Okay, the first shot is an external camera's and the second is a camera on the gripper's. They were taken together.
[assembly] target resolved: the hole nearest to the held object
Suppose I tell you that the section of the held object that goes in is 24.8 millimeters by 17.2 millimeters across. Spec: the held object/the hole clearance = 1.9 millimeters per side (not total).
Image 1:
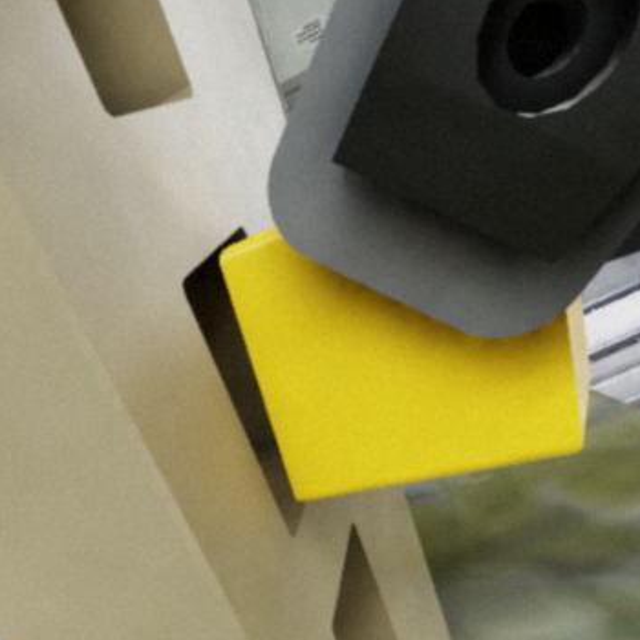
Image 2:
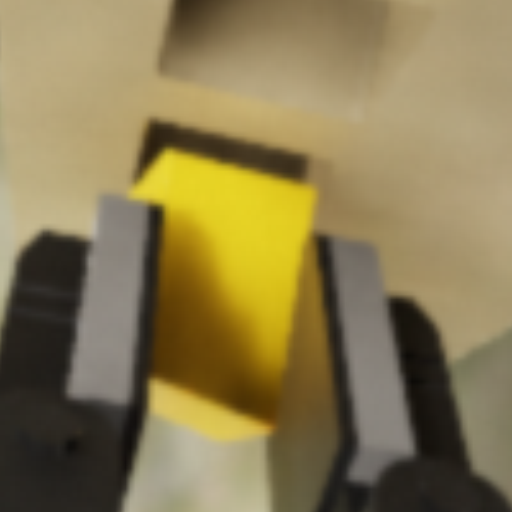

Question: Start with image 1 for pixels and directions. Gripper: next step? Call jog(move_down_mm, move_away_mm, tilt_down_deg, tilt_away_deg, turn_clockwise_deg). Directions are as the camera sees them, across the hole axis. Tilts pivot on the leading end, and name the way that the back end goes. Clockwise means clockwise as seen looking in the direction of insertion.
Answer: jog(1.2, 1.2, -1, -1, -8)
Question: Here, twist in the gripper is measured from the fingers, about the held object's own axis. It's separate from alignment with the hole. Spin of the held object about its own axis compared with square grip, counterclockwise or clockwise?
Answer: Clockwise
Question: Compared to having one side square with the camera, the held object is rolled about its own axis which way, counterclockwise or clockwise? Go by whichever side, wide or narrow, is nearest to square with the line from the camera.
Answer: Counterclockwise
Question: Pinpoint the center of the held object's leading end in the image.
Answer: [281, 363]
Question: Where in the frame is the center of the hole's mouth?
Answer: [267, 379]
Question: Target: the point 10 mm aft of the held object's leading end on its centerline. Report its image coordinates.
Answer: [381, 334]
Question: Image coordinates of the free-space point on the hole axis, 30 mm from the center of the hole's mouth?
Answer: [608, 278]
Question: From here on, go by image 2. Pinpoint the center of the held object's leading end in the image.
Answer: [217, 191]
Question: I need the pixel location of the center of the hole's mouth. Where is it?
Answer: [226, 177]
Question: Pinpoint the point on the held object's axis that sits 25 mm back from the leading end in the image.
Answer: [173, 404]
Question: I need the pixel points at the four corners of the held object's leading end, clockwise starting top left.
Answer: [169, 146], [320, 186], [258, 230], [126, 196]
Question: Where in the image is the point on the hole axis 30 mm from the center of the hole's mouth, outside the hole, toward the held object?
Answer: [171, 429]
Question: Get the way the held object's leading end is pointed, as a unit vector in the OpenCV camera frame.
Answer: [0.20, -0.97, 0.14]
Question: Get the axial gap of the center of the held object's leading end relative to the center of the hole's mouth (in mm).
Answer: 2.4 mm
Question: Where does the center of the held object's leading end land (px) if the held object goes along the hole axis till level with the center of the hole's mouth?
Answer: [221, 172]
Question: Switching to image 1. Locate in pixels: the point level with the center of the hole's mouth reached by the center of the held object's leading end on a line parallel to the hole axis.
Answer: [260, 369]
